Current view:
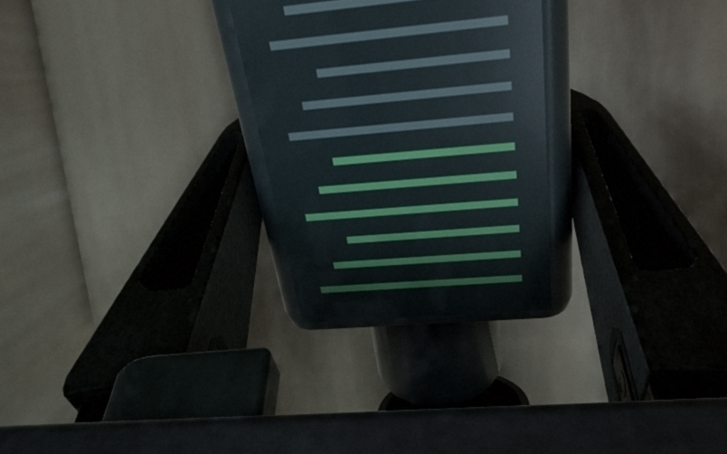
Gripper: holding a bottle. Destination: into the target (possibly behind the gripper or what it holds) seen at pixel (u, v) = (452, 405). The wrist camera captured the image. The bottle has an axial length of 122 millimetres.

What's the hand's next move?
Swing the bottle's rear end 15° farther from the camera, pivoting on its leading end. Shift the bottle 1.9 mm right and 8.6 mm closer to the camera. Then push it straight in.
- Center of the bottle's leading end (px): [439, 359]
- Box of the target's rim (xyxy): [385, 373, 520, 445]
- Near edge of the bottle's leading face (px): [444, 406]
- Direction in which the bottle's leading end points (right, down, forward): [0.13, 0.90, 0.42]
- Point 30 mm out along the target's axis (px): [439, 285]
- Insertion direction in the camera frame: [0.12, 0.98, 0.17]
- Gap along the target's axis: 7.7 mm
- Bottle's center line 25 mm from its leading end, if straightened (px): [428, 262]
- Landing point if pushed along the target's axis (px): [442, 388]
